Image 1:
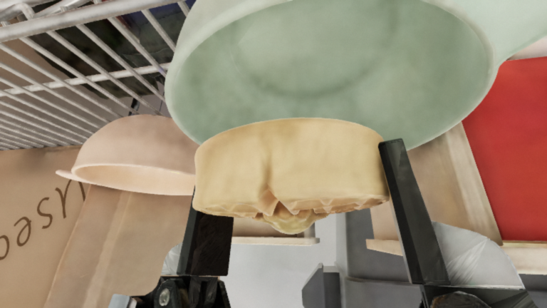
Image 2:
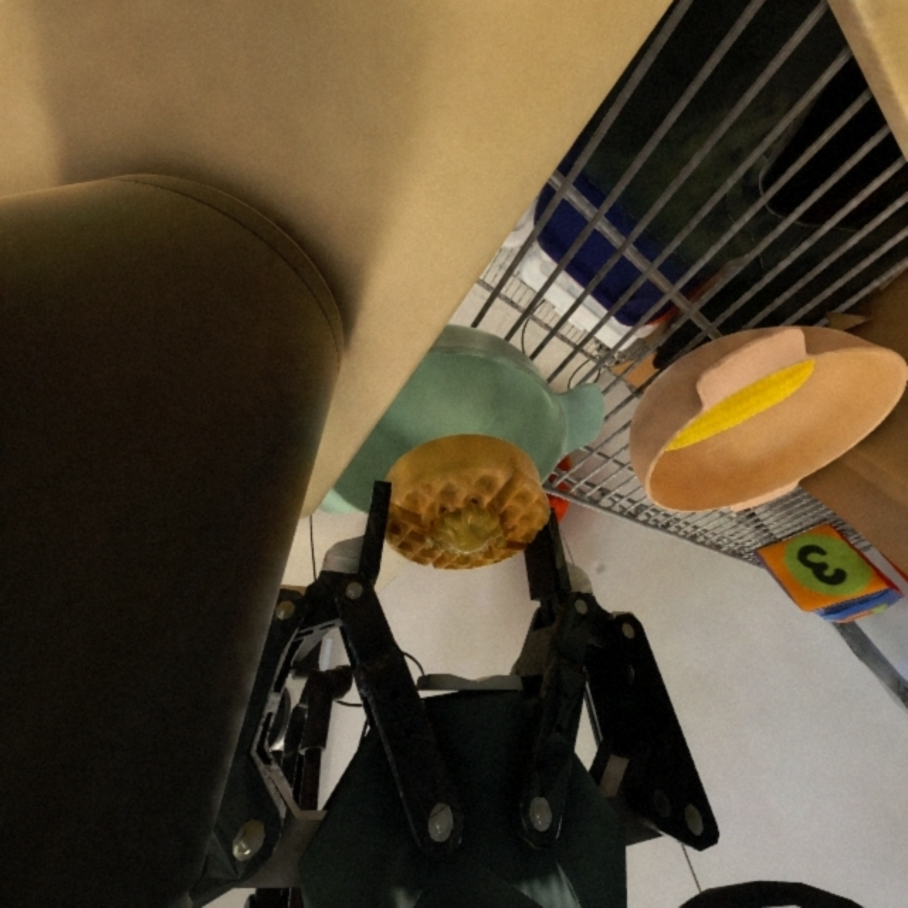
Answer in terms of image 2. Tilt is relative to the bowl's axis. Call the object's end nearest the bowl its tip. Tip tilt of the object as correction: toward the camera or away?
As correction, the tip should be tilted 4° toward the camera.

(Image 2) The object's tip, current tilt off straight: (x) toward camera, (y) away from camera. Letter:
y

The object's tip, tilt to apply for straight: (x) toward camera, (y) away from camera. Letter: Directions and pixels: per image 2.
x

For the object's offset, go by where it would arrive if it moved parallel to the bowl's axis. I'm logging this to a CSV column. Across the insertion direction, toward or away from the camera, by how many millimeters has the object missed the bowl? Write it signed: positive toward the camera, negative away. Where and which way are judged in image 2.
-8

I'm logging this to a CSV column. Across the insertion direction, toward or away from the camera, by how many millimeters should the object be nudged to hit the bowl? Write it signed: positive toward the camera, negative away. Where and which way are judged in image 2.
8

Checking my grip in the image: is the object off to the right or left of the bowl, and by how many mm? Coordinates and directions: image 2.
Right, 7 mm
